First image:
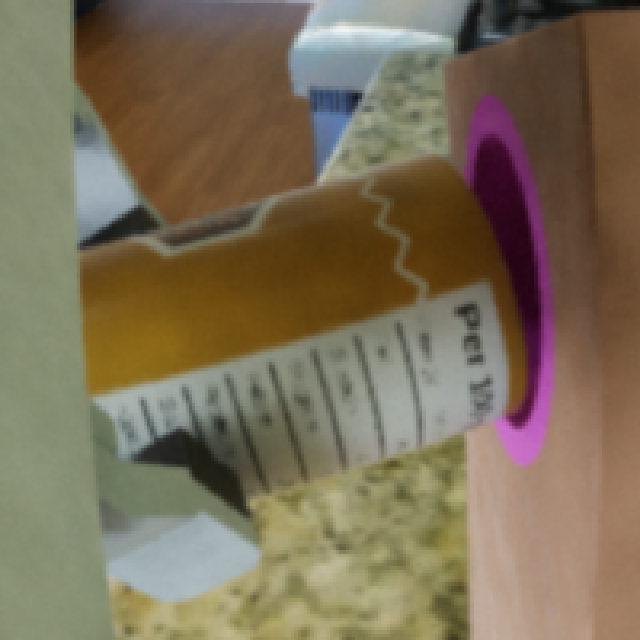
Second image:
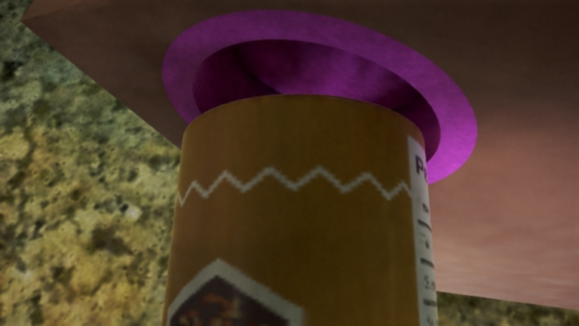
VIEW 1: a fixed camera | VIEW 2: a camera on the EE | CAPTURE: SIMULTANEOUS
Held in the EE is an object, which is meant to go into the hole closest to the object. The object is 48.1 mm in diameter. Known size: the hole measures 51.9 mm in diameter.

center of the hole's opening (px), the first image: [500, 281]
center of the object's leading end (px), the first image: [467, 283]
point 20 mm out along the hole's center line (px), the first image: [386, 292]
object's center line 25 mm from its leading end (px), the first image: [330, 328]
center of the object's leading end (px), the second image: [302, 148]
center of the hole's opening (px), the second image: [311, 125]
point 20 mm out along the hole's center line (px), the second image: [287, 213]
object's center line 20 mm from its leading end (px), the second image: [300, 246]
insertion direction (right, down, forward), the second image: [0.25, -0.88, 0.42]
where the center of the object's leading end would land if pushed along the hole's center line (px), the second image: [309, 125]
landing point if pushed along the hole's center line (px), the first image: [499, 279]

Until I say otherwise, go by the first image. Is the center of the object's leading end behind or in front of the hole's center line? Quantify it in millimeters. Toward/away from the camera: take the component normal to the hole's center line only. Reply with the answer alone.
0.5 mm behind

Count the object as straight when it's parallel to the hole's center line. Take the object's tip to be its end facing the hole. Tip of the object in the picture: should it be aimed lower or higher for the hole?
lower

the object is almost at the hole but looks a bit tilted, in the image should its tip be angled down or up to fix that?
its tip should be angled down.

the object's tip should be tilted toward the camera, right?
yes

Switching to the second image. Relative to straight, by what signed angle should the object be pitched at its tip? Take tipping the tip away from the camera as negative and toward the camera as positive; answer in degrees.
-4°

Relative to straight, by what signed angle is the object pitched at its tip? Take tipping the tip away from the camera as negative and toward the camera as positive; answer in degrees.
+4°

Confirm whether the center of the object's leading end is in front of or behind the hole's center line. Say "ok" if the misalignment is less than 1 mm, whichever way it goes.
ok
